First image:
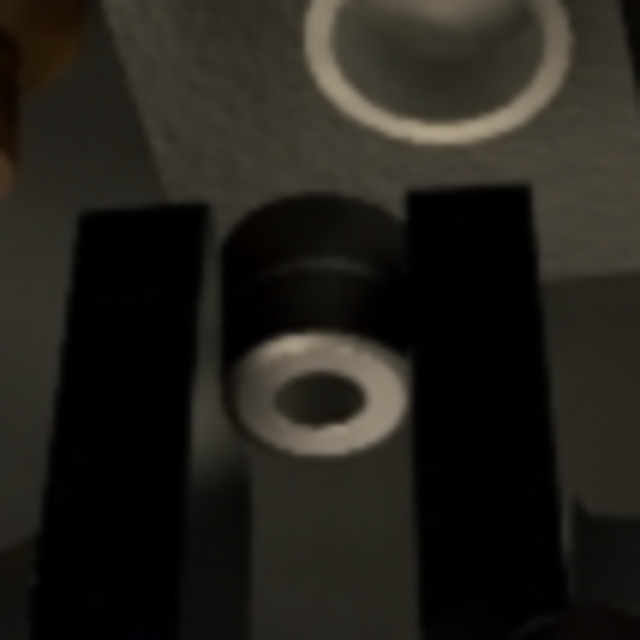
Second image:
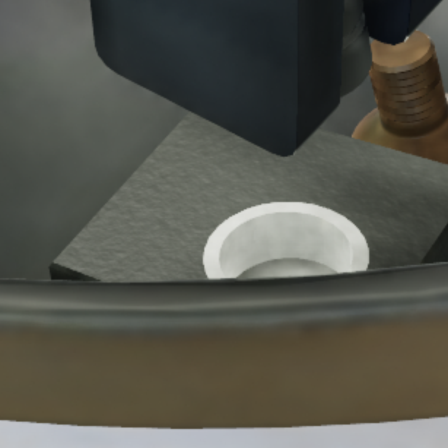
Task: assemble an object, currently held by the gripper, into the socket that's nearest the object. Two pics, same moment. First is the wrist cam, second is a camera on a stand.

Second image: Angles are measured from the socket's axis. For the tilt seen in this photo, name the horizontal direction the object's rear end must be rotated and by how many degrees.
Right, 6°
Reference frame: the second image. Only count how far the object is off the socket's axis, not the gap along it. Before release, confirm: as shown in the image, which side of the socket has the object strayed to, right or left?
Right
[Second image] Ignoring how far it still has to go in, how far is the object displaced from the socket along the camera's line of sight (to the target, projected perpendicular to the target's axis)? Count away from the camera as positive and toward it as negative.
+4 mm
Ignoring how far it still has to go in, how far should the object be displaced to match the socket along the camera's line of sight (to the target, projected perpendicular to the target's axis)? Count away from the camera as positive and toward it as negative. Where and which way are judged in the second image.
-4 mm
